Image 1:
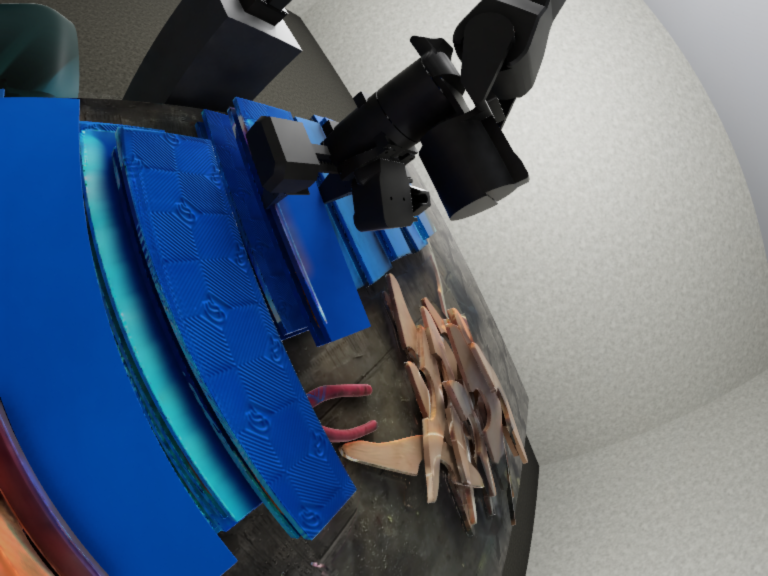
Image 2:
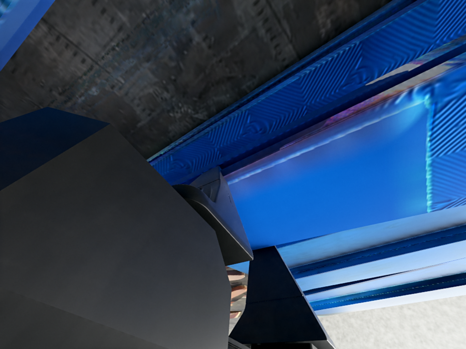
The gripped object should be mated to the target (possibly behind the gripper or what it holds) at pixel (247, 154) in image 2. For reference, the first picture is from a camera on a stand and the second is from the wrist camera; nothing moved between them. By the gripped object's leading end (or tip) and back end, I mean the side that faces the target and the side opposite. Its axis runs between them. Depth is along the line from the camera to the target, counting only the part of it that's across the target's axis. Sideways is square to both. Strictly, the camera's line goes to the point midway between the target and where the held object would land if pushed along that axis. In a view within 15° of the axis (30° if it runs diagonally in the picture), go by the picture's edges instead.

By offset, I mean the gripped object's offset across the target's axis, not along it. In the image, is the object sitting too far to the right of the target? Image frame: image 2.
No

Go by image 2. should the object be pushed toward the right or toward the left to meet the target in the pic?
toward the right

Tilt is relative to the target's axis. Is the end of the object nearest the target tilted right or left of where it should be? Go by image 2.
right

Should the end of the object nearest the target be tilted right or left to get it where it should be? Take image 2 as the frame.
left

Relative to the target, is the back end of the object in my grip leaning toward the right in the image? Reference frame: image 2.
No

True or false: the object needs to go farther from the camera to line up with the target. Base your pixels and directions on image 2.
False

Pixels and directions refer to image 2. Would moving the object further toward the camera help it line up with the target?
Yes

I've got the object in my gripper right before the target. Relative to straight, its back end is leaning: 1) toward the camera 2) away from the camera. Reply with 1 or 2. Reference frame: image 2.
1

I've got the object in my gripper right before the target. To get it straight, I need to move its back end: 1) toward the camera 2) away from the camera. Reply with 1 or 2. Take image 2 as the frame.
2
